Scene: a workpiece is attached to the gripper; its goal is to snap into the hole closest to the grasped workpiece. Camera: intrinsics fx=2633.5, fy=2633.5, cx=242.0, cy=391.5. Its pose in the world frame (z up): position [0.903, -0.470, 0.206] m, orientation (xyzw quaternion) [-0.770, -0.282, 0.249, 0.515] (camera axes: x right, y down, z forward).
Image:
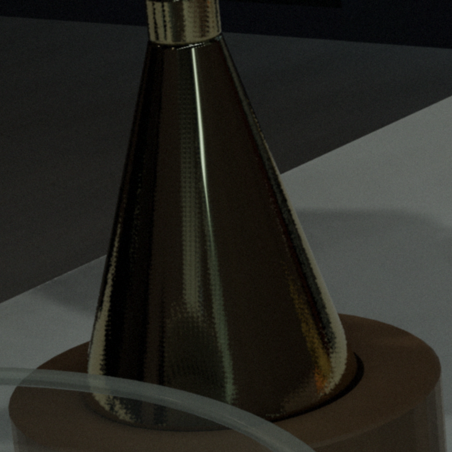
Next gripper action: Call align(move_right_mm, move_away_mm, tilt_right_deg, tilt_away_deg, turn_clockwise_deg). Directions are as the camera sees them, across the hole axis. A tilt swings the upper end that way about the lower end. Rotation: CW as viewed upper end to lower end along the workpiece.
align(0.9, 0.3, 0, 1, 0)
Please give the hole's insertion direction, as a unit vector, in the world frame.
[0.00, 0.00, -1.00]
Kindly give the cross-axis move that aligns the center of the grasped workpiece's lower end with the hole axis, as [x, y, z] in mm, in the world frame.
[0.4, 0.8, 0.0]
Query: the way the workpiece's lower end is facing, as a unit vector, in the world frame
[-0.01, 0.00, -1.00]
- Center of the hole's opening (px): (223, 379)
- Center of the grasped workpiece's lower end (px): (219, 378)
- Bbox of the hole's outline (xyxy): [83, 332, 363, 431]
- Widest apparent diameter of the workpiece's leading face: 277 px
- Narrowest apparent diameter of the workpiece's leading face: 97 px
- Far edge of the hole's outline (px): (219, 334)
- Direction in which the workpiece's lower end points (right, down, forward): [0.09, 0.93, 0.36]
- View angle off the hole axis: 70°
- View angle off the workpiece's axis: 70°
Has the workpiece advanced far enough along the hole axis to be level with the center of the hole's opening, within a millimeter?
Yes
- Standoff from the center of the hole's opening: 0.4 mm
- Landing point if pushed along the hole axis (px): (219, 380)
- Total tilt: 1°
